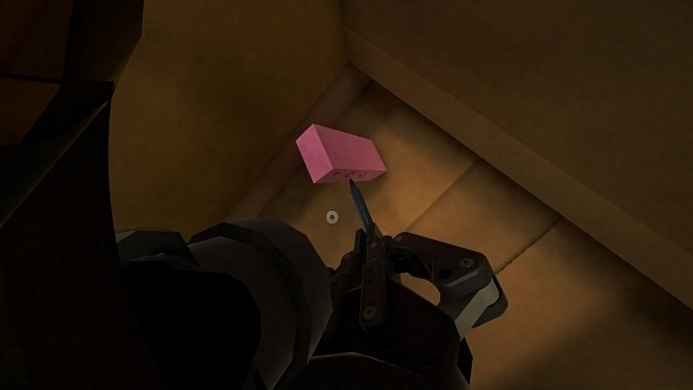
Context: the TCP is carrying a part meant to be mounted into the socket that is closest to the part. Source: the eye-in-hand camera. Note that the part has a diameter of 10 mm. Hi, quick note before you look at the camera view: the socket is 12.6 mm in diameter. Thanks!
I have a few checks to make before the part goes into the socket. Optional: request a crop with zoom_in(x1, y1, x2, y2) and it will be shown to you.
zoom_in(300, 140, 400, 240)
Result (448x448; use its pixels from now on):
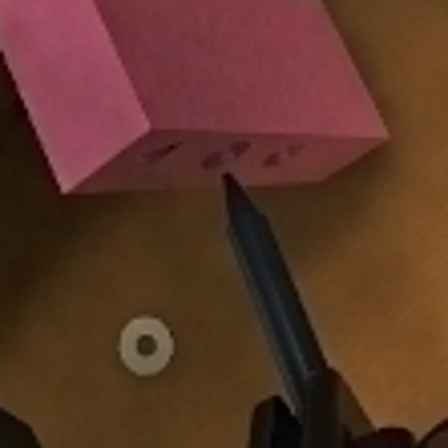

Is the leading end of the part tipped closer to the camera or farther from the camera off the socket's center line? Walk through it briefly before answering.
If it were straight, the part would be seen about 75° from end-on
It's seen about 62° from end-on
Its back end leans 75 - 62 = 13° closer to the camera, so its leading end points farther from the camera
=> Farther

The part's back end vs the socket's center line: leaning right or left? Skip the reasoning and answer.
Left
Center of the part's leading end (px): [226, 173]
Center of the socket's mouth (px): [225, 155]
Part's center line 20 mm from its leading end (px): [255, 246]
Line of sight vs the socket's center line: 74°
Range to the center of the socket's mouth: 21.6 cm
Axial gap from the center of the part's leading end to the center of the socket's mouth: 2.9 mm
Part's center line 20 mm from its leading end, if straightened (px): [262, 249]
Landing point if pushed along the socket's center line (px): [221, 162]
